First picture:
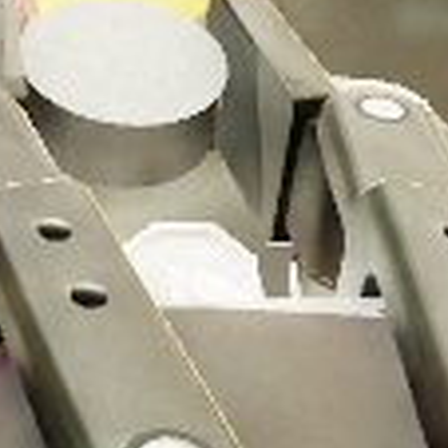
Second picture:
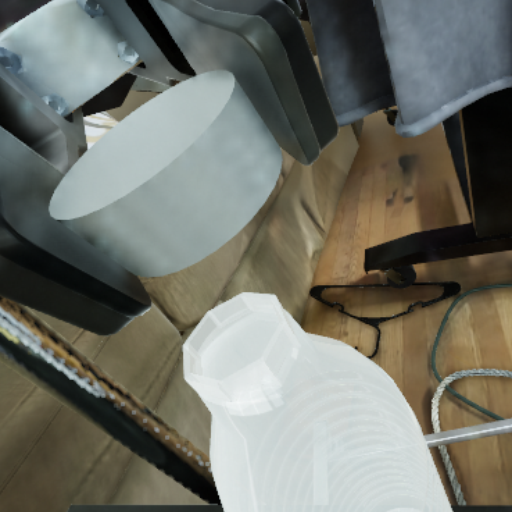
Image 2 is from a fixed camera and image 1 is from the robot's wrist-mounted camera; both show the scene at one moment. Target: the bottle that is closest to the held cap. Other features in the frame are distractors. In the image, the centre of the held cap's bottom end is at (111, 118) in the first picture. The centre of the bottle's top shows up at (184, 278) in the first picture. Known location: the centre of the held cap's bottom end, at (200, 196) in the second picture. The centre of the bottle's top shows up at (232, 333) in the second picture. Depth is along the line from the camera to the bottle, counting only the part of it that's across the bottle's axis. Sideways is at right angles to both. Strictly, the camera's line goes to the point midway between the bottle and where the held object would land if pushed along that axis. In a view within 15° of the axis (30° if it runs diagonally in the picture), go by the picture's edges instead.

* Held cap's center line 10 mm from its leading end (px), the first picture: (119, 66)
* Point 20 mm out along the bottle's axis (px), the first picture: (182, 201)
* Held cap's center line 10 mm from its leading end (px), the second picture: (153, 147)
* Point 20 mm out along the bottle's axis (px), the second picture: (182, 267)
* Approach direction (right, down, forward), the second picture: [0.33, 0.77, 0.55]
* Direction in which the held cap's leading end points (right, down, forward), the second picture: [0.42, 0.62, 0.66]
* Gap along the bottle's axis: 32.6 mm
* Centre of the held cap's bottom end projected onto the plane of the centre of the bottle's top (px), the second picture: (281, 326)
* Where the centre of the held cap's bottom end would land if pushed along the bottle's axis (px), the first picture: (122, 249)
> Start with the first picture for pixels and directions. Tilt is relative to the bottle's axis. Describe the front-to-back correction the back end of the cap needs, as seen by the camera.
Leaning toward the camera
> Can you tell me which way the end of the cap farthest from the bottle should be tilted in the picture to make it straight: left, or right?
Left
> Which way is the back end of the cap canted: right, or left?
It's canted right.
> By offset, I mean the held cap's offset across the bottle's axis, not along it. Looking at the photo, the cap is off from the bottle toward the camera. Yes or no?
No
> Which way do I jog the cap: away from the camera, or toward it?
toward
